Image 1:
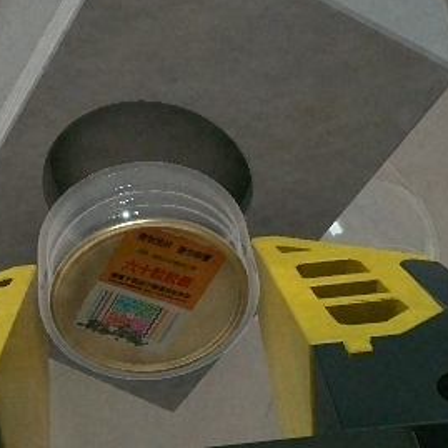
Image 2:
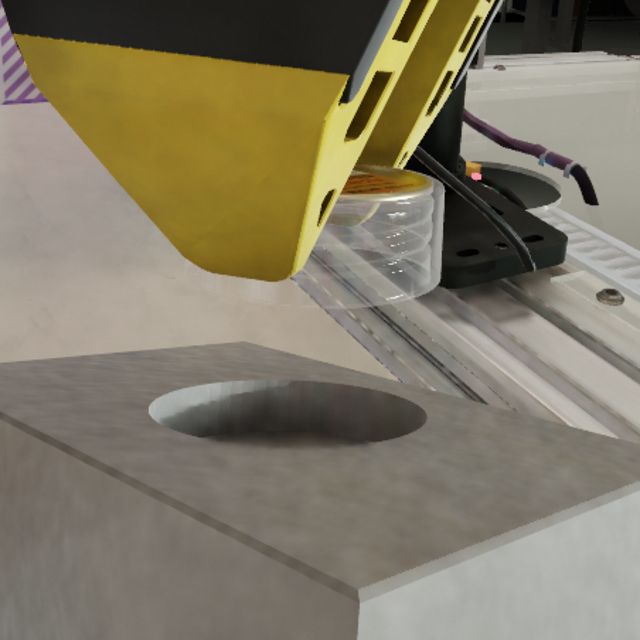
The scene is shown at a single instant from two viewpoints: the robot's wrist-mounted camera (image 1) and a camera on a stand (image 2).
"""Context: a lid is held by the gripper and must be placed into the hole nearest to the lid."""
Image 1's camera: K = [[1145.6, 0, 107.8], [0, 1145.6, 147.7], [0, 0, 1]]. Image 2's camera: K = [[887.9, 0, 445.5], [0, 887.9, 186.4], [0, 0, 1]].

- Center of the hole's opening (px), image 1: (146, 189)
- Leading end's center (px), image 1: (143, 248)
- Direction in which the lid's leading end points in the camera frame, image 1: [-0.06, -0.54, 0.84]
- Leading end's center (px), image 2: (315, 272)
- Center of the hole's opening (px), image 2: (291, 408)
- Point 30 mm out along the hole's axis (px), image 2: (305, 217)
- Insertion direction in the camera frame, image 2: [-0.07, 1.00, -0.02]
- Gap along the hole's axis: 22 mm
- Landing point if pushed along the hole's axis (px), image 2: (305, 412)
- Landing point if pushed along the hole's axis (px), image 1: (152, 179)
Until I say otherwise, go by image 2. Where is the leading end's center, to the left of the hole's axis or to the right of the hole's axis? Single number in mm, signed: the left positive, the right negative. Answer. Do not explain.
-2
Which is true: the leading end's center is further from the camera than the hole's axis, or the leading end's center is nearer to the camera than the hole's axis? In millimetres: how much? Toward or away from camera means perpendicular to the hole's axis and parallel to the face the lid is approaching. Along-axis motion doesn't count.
2 mm nearer
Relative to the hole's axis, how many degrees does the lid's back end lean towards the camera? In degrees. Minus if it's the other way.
10
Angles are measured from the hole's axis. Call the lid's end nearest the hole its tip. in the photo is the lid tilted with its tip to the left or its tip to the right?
right
